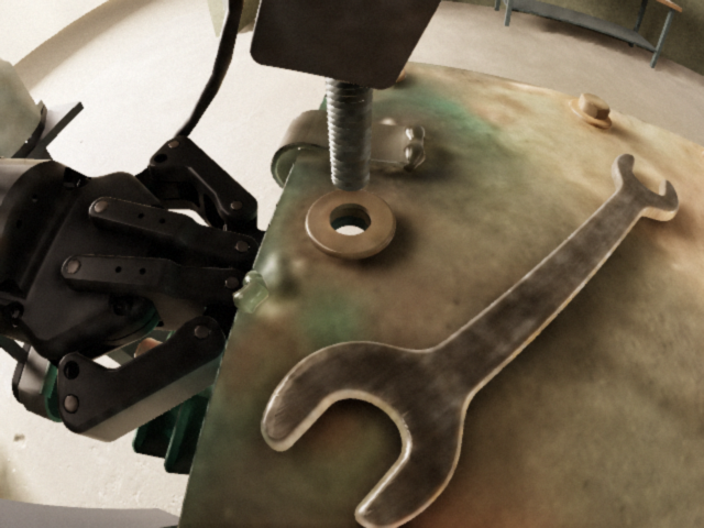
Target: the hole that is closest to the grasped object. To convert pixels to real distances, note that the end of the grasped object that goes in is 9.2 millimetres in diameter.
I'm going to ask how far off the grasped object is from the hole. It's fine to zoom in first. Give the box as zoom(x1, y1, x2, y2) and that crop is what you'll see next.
zoom(190, 40, 470, 320)
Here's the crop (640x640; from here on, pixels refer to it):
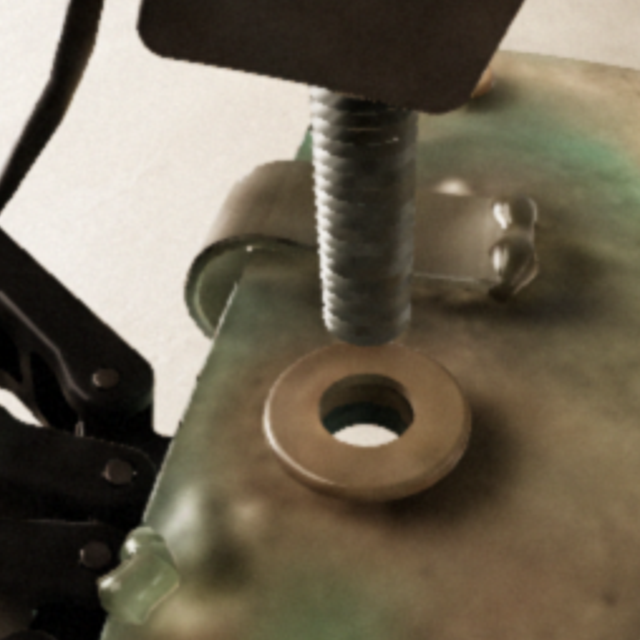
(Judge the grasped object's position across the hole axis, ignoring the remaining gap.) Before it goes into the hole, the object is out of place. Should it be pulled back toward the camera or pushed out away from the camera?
Pulled back
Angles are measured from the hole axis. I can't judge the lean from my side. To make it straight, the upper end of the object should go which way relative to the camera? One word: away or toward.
away
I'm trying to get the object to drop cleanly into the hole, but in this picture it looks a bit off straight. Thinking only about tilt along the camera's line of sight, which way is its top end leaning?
Toward the camera
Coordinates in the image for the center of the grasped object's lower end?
(367, 319)
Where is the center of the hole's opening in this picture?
(366, 408)
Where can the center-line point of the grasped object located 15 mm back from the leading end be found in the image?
(365, 211)
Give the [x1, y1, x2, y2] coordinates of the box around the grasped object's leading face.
[325, 288, 409, 351]
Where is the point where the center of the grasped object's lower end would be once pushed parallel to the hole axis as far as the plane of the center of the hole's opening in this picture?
(367, 391)
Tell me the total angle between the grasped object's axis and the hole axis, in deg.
5.6
